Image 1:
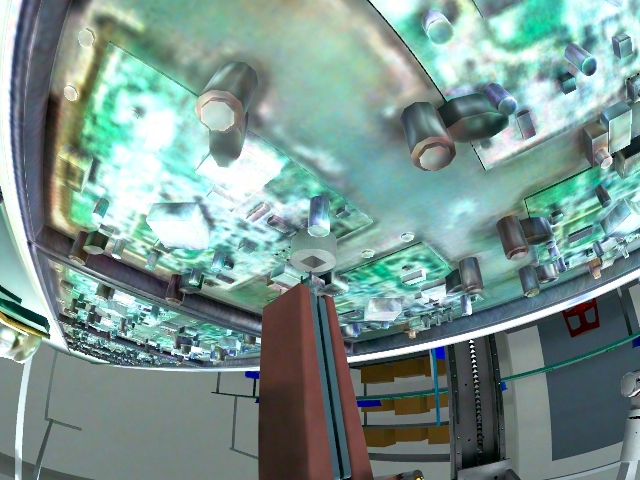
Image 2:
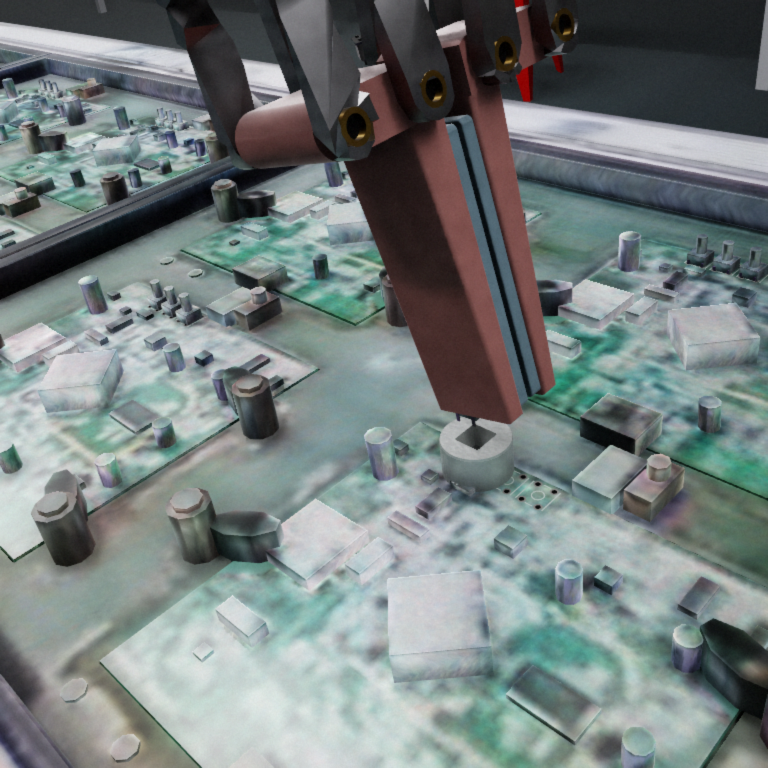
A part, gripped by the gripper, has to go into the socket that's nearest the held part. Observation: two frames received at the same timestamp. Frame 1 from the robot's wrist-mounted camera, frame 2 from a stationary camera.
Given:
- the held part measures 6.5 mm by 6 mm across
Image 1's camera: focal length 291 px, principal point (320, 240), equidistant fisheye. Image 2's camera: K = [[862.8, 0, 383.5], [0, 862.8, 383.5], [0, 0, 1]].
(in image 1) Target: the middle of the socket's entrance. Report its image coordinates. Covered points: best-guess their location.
(313, 262)
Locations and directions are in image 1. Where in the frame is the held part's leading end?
(312, 277)
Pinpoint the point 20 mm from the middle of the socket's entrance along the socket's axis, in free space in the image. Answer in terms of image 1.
(311, 314)
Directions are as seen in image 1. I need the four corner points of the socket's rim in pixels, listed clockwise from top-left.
(299, 261), (312, 255), (327, 262), (313, 268)
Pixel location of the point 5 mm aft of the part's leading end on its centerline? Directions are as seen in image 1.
(312, 289)
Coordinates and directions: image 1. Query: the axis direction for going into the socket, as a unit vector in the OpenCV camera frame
[0.02, -0.84, 0.54]
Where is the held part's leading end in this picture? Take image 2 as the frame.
(474, 416)
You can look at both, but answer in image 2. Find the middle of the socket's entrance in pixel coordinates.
(475, 436)
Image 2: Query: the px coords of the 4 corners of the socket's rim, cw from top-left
(454, 439), (474, 423), (497, 433), (477, 450)
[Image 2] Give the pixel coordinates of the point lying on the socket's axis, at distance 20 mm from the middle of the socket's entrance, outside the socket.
(470, 364)
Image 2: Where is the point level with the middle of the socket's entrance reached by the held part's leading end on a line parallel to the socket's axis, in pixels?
(476, 436)
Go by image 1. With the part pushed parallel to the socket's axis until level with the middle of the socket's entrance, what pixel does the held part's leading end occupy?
(313, 262)
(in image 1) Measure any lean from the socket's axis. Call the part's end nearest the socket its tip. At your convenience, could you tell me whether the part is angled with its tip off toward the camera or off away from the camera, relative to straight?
Away
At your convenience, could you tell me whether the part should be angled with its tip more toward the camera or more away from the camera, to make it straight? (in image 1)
Toward
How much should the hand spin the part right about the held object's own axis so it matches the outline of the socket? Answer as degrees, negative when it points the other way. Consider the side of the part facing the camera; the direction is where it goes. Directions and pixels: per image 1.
1
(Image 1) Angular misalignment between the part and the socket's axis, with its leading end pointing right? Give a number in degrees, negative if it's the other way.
-2
